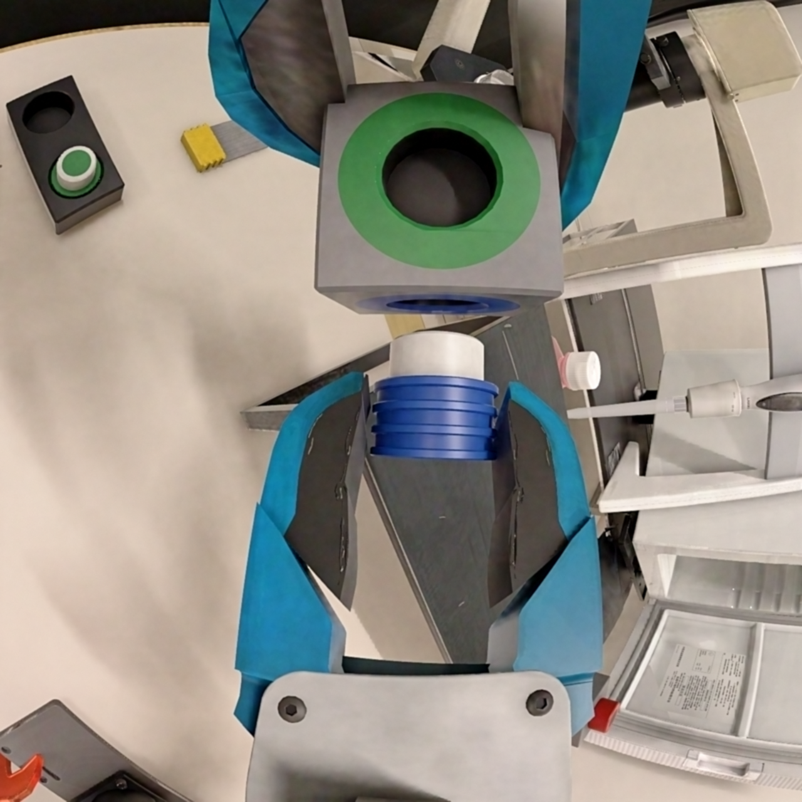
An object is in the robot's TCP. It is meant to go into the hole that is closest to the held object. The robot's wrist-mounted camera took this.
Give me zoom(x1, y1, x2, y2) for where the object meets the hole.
zoom(320, 230, 540, 450)
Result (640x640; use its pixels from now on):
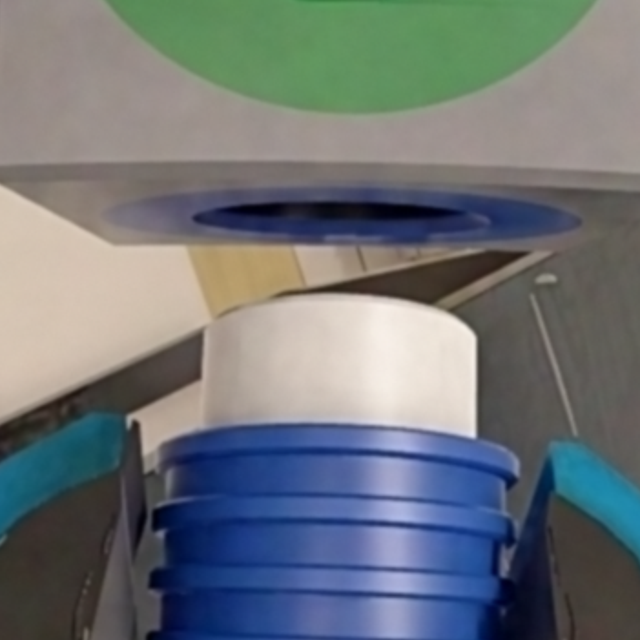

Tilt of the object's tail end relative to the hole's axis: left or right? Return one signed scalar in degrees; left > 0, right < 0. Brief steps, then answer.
Leading end at (340, 331)
30 mm back along its center line: (332, 585)
If it were straight, that would be at (336, 581)
The difference has a component of 3.3 px left
At about 8.5 px/mm, that's 3.3 / 8.5 = 0.4 mm
Its tail end leans asin(0.4 / 30) = 1° that way, so its leading end points right
So: 1

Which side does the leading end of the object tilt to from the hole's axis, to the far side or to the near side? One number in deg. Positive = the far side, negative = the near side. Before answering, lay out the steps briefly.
If it were straight, the object would be seen about 89° from end-on
It's seen about 75° from end-on
Its tail end leans 89 - 75 = 14° to the near side, so its leading end points to the far side
So: 14

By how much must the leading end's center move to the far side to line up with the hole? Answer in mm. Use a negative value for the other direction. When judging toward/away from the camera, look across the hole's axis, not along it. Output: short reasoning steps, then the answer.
Leading end at (340, 331), hole at (341, 220)
Gap along the axis ≈ 13.6 mm
Pushed straight in, it lands at (341, 217)
Its miss has a component of 2.9 px to the near side
Scale that way ≈ 0.95 px/mm
Offset = 2.9 / 0.95 = 3.1 mm
So: 3.1
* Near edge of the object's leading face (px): (341, 291)
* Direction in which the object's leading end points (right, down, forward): [0.04, -0.99, 0.12]
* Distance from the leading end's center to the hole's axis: 3.0 mm
